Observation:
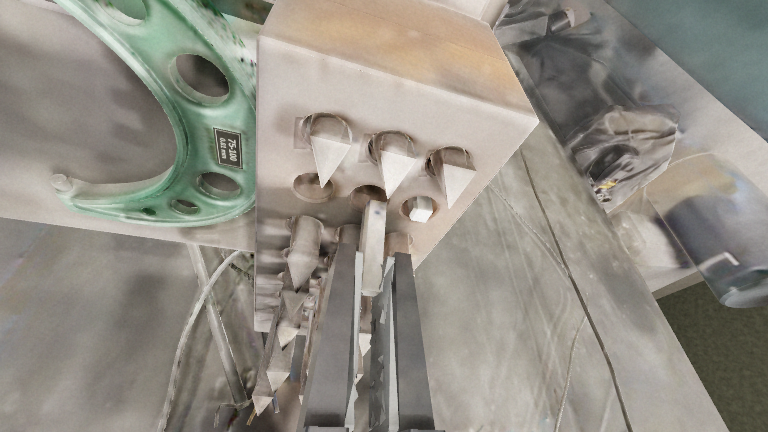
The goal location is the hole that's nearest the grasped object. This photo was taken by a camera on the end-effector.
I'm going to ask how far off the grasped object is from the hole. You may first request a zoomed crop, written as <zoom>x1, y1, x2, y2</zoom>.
<zoom>330, 160, 480, 310</zoom>
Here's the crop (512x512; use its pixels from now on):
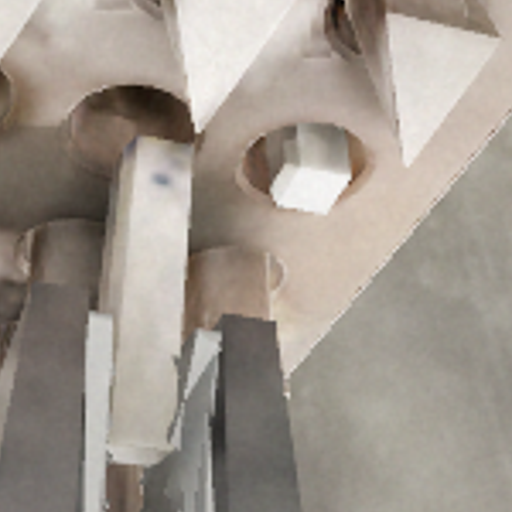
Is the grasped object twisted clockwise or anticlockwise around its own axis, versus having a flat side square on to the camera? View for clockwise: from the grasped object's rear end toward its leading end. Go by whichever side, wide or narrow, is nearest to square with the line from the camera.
Clockwise
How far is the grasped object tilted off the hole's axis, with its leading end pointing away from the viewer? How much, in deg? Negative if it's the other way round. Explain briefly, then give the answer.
Leading end at (151, 154)
20 mm back along its center line: (132, 371)
If it were straight, that would be at (150, 353)
The difference has a component of 21.9 px away from the viewer
At about 6.09 px/mm, that's 21.9 / 6.09 = 3.6 mm
Its rear end leans asin(3.6 / 20) = 10° that way, so its leading end points toward the viewer
=> -10
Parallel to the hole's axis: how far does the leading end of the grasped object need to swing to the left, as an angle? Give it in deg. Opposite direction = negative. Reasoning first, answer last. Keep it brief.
Leading end at (151, 154)
20 mm back along its center line: (132, 371)
If it were straight, that would be at (150, 353)
The difference has a component of 17.0 px to the left
At about 12.64 px/mm, that's 17.0 / 12.64 = 1.3 mm
Its rear end leans asin(1.3 / 20) = 4° that way, so its leading end points to the right
=> 4
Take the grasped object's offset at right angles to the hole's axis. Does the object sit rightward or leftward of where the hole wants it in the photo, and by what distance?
Rightward, 1.8 mm
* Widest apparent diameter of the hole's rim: 134 px
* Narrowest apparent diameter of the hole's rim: 86 px
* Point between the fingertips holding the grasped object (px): (131, 362)
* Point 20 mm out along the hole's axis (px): (127, 326)
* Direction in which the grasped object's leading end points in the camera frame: [0.06, -0.89, 0.46]
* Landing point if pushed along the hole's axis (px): (151, 134)
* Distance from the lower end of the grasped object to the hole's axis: 1.8 mm
